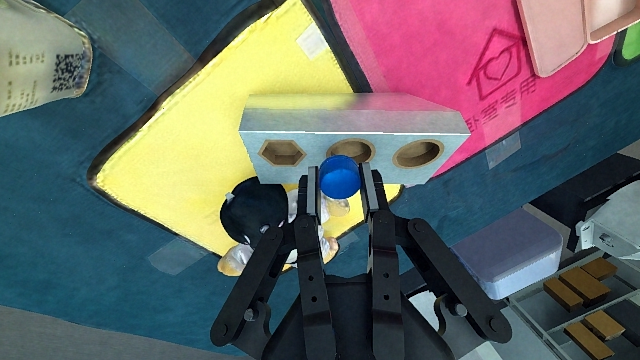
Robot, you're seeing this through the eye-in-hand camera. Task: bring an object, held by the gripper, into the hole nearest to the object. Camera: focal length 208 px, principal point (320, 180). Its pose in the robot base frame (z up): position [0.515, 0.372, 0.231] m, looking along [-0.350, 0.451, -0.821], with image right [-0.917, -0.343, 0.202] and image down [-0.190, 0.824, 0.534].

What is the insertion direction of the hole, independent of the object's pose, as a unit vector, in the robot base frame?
[0.00, -0.47, -0.88]

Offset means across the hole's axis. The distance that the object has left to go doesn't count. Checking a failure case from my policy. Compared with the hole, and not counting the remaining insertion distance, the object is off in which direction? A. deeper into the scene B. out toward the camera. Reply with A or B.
B

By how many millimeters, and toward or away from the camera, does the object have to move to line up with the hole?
7.9 mm away from the camera.

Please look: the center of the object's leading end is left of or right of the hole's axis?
Left

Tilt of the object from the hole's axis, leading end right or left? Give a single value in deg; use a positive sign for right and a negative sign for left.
-1

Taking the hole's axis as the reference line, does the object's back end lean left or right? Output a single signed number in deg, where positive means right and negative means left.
1

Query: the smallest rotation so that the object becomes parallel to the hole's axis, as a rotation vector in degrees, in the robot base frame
[-17, -8, 4]

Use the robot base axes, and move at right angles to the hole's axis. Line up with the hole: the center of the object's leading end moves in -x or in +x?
-x

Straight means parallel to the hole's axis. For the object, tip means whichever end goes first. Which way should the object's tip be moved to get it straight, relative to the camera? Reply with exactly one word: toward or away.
toward

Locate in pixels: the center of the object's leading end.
(338, 170)

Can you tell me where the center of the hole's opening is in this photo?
(350, 154)

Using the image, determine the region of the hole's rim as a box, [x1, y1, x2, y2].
[330, 141, 371, 166]

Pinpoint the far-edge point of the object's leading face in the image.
(340, 185)

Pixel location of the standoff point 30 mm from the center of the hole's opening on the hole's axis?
(354, 186)

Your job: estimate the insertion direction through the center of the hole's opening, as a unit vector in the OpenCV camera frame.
[-0.02, -0.86, 0.51]

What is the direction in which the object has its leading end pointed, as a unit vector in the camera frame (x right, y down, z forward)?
[0.02, -0.65, 0.76]

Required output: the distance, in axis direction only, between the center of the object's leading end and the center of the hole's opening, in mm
19.8 mm

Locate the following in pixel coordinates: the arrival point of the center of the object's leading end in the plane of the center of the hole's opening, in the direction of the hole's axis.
(337, 150)

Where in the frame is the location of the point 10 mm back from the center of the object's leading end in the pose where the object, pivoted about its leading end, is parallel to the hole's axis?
(339, 182)

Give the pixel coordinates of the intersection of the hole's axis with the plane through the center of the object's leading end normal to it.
(353, 175)

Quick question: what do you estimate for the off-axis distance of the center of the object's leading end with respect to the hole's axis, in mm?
13.3 mm
